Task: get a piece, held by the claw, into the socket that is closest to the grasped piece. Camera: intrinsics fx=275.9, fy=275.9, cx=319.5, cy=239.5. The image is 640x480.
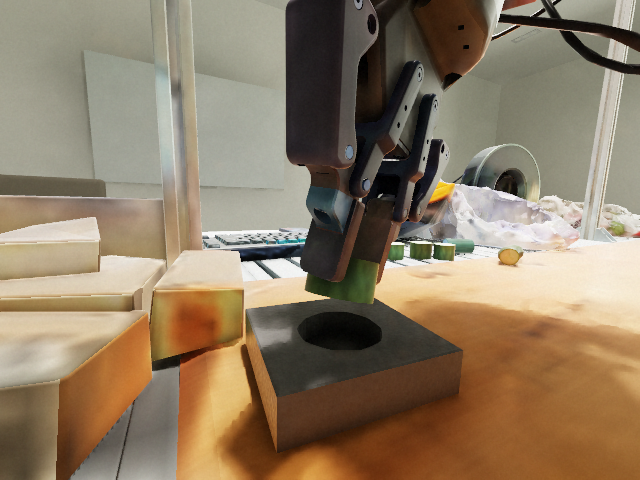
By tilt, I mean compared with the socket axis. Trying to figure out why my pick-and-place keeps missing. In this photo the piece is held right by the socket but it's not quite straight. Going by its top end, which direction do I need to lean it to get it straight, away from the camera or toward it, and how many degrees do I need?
Toward the camera, 14°

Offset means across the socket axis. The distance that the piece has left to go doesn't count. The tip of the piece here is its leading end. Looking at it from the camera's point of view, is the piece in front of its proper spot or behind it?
behind

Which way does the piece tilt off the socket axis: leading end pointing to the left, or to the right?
left

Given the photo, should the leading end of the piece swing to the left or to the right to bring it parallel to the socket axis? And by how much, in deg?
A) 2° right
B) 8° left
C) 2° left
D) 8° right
D
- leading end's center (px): (338, 295)
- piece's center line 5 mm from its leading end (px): (340, 286)
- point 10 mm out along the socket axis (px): (340, 308)
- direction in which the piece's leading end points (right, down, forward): [-0.18, 0.98, -0.10]
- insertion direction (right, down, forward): [-0.02, 0.99, 0.14]
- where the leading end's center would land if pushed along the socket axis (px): (338, 317)
